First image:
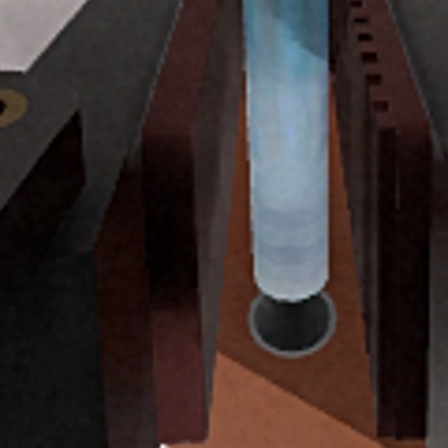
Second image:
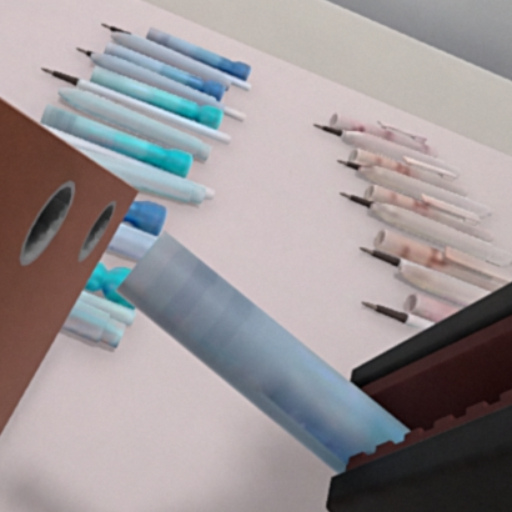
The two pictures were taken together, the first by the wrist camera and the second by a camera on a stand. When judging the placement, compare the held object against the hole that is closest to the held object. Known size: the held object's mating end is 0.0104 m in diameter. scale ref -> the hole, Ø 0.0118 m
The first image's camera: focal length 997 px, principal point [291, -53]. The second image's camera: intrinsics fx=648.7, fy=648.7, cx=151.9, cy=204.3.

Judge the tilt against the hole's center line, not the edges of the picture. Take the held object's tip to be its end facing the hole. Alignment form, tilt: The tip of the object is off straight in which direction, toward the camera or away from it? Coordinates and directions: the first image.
The tip is off straight by 11° toward the camera.
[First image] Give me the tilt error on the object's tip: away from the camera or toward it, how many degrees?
Toward the camera, 11°
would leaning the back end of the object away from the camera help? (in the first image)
no
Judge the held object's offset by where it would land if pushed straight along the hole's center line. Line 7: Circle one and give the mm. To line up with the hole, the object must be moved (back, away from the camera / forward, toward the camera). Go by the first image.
Back, away from the camera, 2.6 mm
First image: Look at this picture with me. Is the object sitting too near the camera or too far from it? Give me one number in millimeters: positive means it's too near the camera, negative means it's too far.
+2.6 mm
